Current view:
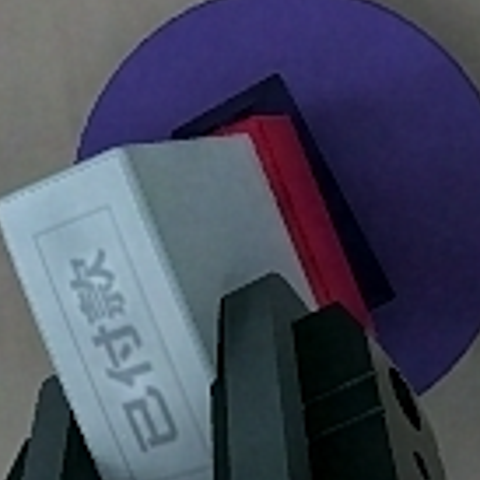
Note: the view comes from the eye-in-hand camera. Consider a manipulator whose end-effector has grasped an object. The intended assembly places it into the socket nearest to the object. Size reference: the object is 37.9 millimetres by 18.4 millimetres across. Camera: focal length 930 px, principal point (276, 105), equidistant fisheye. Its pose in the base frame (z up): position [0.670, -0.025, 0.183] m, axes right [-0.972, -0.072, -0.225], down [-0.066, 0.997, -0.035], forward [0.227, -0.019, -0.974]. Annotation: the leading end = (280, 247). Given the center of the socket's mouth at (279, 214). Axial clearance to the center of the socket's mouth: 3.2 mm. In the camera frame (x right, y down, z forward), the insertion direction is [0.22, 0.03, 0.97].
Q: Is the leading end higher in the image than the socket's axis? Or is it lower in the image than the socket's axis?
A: lower
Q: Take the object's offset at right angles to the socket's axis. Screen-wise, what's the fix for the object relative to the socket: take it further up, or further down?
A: Take it further up on the screen.
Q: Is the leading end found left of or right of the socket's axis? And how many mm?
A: right, 0.8 mm
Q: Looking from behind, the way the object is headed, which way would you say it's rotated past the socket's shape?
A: Clockwise.
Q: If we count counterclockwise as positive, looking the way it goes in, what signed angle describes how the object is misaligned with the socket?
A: -6°
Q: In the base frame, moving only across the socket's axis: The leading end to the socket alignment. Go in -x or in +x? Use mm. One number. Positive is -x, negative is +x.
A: -1.2
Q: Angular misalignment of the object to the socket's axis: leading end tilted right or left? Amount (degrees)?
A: 0°
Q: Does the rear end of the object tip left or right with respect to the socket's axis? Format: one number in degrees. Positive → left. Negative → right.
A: 0
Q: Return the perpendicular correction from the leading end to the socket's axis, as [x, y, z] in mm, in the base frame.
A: [1.2, -4.8, 0.0]
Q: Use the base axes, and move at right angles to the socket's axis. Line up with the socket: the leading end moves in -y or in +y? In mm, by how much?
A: -y, 4.8 mm
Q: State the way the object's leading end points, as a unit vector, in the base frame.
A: [0.01, -0.03, -1.00]
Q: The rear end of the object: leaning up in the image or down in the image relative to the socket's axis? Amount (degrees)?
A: down, 2°
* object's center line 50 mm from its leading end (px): (178, 314)
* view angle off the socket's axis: 14°
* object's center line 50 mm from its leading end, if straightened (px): (175, 300)
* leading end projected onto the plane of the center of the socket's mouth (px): (284, 245)
